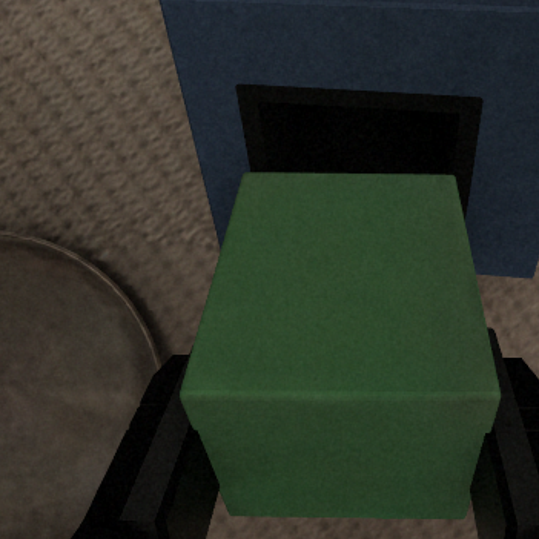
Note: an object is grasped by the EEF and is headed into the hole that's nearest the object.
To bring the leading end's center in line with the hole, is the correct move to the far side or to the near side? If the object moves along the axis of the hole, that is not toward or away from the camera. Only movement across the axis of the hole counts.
near side

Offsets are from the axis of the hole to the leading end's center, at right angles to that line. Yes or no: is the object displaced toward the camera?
No

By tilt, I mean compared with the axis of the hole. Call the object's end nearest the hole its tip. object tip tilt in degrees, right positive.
-4

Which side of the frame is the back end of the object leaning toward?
Right
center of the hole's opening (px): (358, 182)
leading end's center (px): (352, 242)
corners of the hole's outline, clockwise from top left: (257, 101), (461, 112), (443, 250), (277, 238)
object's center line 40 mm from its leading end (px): (343, 408)
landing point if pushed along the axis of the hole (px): (358, 200)
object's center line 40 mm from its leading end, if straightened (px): (327, 407)
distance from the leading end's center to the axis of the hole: 7.2 mm
